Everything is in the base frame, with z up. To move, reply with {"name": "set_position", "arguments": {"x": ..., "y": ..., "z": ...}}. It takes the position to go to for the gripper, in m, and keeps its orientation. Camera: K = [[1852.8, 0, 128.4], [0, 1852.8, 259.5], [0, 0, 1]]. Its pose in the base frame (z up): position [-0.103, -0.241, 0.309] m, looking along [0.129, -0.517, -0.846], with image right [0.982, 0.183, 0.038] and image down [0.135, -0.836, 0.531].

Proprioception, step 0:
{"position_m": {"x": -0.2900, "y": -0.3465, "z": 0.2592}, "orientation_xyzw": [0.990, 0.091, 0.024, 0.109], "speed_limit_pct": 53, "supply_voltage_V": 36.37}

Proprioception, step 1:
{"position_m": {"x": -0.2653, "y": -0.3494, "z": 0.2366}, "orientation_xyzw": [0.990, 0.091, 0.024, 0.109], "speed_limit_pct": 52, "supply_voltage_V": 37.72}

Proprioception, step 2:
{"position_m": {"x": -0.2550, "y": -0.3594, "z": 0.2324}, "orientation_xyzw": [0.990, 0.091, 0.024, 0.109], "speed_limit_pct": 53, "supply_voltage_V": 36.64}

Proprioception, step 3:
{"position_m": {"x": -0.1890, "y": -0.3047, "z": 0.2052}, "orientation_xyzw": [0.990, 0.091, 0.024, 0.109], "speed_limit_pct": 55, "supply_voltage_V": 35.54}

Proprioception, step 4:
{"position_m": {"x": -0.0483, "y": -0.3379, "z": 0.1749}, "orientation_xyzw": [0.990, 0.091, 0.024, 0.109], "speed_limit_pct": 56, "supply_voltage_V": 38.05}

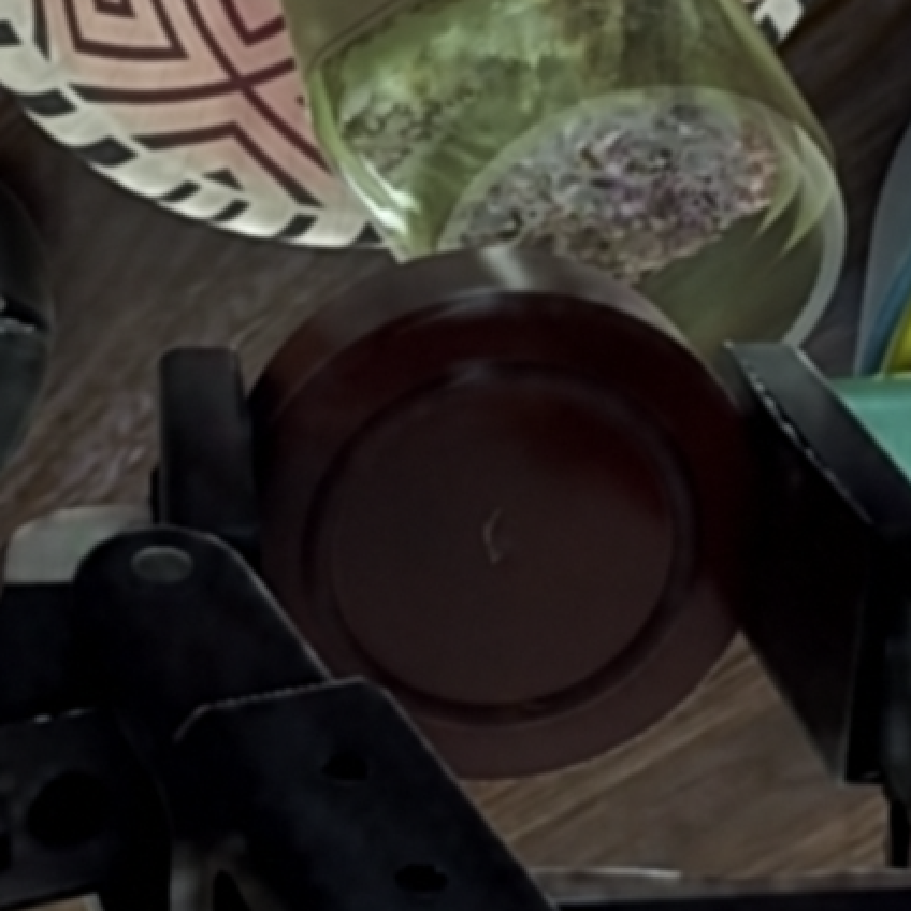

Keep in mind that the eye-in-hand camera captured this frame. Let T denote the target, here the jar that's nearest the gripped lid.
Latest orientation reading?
[0.990, 0.091, 0.024, 0.109]

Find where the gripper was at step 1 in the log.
{"x": -0.2653, "y": -0.3494, "z": 0.2366}
